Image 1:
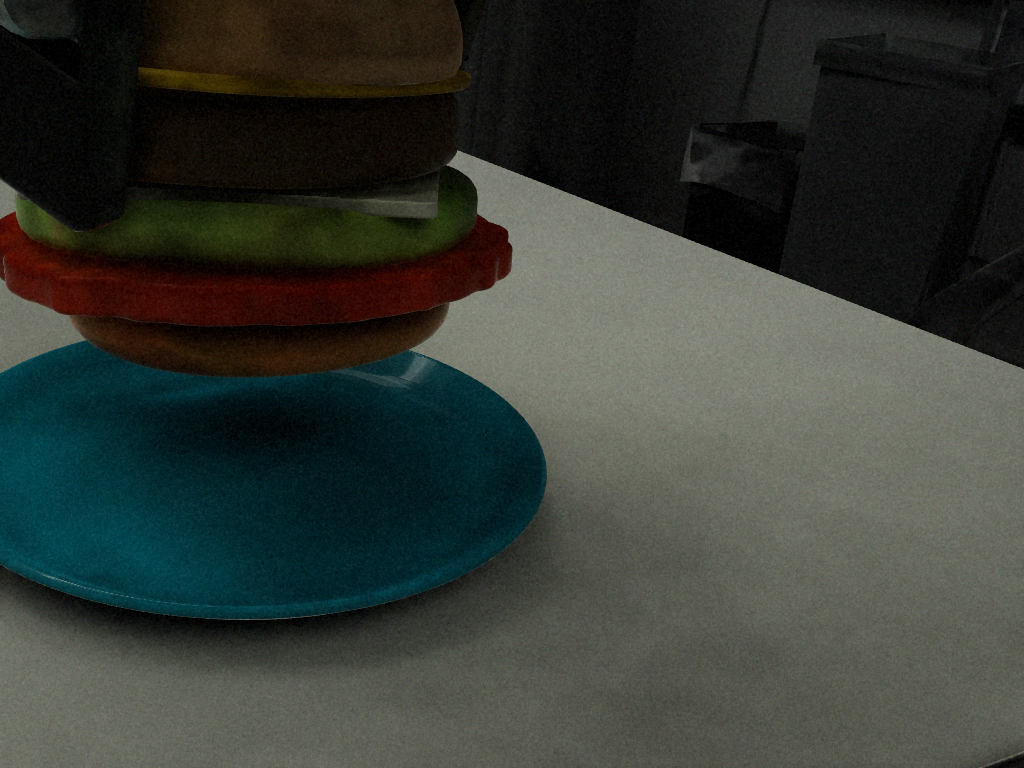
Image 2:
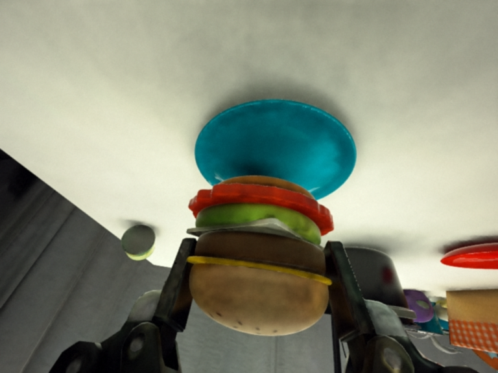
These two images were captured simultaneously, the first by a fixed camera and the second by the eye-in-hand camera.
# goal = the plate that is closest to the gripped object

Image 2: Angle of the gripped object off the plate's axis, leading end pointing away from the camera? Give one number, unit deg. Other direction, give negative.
-6
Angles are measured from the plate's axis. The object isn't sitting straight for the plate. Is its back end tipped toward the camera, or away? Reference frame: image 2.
Away
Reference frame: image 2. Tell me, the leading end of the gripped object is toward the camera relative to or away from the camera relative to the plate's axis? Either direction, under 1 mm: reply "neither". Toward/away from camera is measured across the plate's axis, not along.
Away
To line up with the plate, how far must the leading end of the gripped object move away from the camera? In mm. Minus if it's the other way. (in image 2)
-4.2
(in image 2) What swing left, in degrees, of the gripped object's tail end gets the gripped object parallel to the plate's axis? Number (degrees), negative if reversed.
0
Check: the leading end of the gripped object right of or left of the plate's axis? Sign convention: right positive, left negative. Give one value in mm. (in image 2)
-4.6
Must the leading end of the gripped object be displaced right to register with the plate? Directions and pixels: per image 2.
Yes
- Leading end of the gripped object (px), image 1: (263, 319)
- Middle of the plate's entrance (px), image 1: (256, 436)
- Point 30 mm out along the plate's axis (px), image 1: (264, 272)
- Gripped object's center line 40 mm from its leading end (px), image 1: (257, 77)
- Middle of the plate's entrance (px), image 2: (271, 171)
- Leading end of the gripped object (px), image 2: (261, 199)
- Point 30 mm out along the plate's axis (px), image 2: (268, 212)
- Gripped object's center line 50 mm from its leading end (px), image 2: (253, 289)
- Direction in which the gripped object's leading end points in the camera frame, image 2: [0.12, -0.88, 0.46]
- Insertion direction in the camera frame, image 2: [0.12, -0.83, 0.55]
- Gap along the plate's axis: 19.3 mm
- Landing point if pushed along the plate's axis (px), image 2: (264, 175)
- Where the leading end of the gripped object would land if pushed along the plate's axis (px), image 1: (258, 420)
